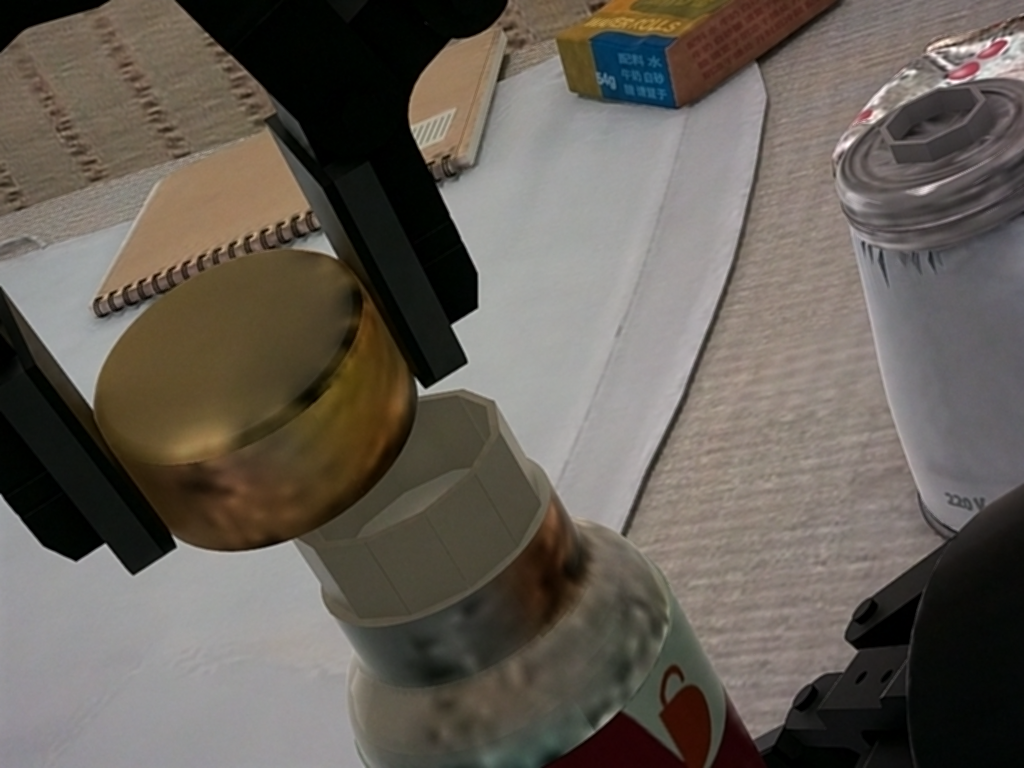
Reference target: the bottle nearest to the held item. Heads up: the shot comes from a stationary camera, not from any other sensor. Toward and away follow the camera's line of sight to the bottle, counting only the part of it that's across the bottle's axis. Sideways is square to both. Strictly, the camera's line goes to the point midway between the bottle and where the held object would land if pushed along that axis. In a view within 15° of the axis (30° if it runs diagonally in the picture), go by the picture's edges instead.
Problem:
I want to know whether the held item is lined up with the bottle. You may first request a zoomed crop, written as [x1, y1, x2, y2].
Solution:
[50, 220, 580, 750]
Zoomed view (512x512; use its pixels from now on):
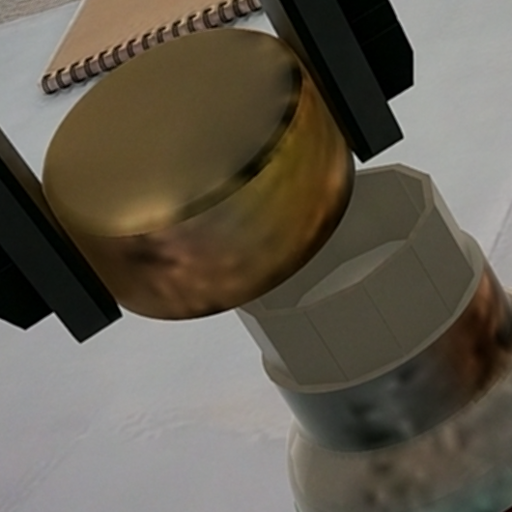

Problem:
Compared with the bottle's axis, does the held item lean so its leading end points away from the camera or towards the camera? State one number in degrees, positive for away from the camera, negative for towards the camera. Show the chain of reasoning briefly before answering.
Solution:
If it were straight, the held item would be seen about 65° from end-on
It's seen about 52° from end-on
Its back end leans 65 - 52 = 13° towards the camera, so its leading end points away from the camera
Answer: 13

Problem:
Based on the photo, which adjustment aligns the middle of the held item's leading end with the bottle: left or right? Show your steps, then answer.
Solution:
Leading end at (225, 211), bottle at (329, 237)
Gap along the axis ≈ 12.4 mm
Pushed straight on, it lands at (267, 275)
Its miss has a component of 73.6 px left
Scale that way ≈ 6.81 px/mm
Offset = 73.6 / 6.81 = 10.8 mm
Answer: Right

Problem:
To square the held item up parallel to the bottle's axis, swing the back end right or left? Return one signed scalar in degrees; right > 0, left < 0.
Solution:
-1
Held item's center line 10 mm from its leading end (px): (195, 164)
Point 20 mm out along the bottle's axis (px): (264, 131)
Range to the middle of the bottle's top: 25.6 cm
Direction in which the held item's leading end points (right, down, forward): [0.33, 0.69, 0.65]
